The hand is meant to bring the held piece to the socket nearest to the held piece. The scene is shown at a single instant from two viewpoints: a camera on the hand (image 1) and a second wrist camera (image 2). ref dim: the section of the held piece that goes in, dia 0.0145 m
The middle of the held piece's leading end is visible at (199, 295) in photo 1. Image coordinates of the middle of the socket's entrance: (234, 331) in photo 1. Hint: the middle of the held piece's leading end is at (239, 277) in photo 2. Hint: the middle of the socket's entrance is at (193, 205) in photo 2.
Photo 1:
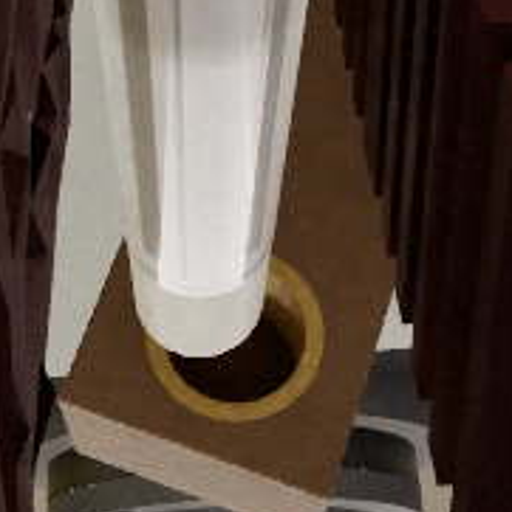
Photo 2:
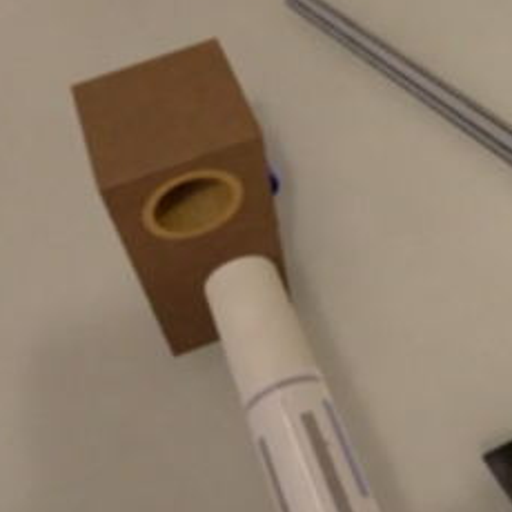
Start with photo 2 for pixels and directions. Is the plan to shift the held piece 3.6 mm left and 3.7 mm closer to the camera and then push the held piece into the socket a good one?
No. That move goes the wrong way. Shift the held piece 3.6 mm left and 3.7 mm farther from the camera. Then slide it straight in.
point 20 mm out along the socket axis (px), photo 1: (238, 282)
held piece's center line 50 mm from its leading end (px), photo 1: (199, 117)
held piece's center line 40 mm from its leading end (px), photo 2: (315, 479)
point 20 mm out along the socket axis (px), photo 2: (221, 280)
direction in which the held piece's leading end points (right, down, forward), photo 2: [-0.30, -0.67, 0.68]
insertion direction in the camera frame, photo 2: [-0.31, -0.68, 0.67]
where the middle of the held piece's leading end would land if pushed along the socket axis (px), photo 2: (205, 190)
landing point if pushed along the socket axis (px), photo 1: (199, 350)

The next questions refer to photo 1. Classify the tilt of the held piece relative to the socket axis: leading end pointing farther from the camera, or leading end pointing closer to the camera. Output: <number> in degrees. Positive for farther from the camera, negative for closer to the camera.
1
